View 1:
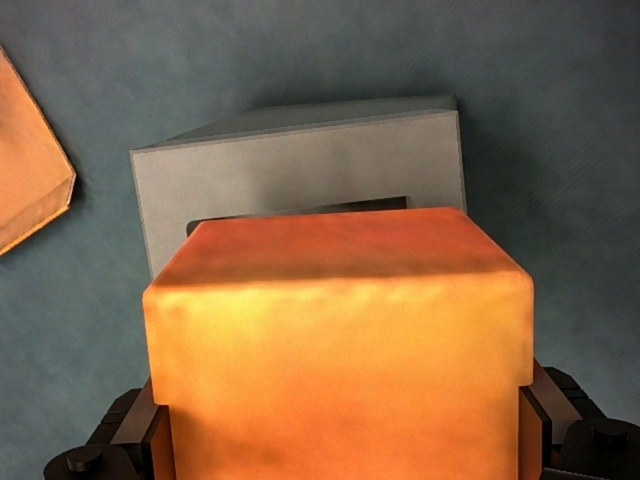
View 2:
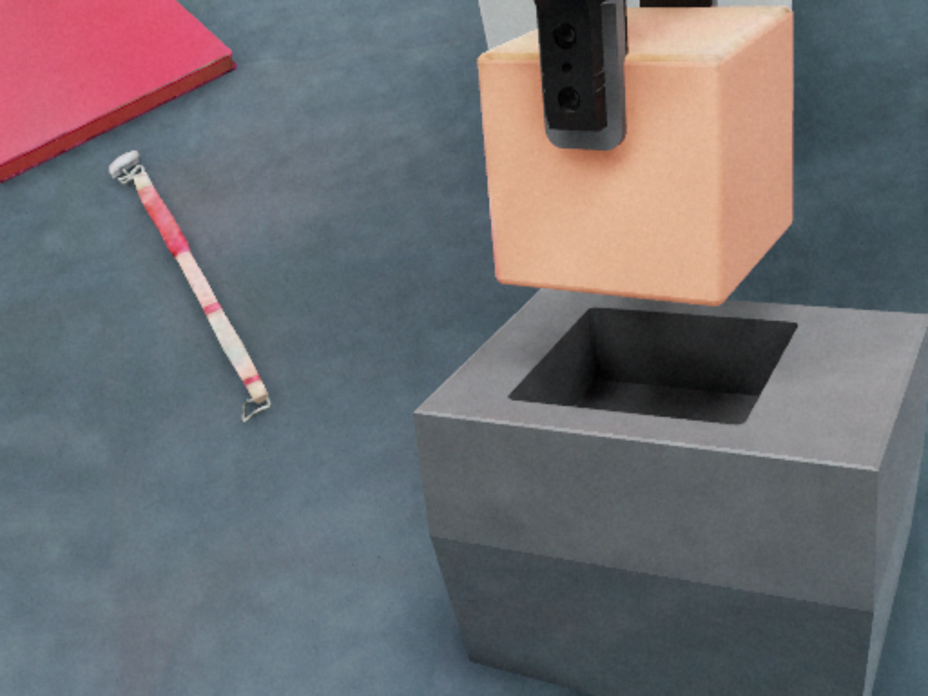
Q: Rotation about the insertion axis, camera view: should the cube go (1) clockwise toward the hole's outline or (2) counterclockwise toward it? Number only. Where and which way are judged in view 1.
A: 2

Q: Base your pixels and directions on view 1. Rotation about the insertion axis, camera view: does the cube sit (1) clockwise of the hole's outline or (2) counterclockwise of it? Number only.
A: 1

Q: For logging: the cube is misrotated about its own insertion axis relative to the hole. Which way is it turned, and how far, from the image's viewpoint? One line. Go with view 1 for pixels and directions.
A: clockwise 3.5 degrees

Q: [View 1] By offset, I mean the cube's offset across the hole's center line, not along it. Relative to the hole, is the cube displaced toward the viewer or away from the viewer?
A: Toward the viewer

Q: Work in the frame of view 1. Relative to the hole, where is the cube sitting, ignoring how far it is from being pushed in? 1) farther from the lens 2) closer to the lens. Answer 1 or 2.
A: 2

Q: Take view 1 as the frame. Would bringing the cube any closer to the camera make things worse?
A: Yes

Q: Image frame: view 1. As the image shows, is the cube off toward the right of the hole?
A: Yes

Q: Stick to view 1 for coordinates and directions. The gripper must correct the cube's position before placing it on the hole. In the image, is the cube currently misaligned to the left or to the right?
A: To the right
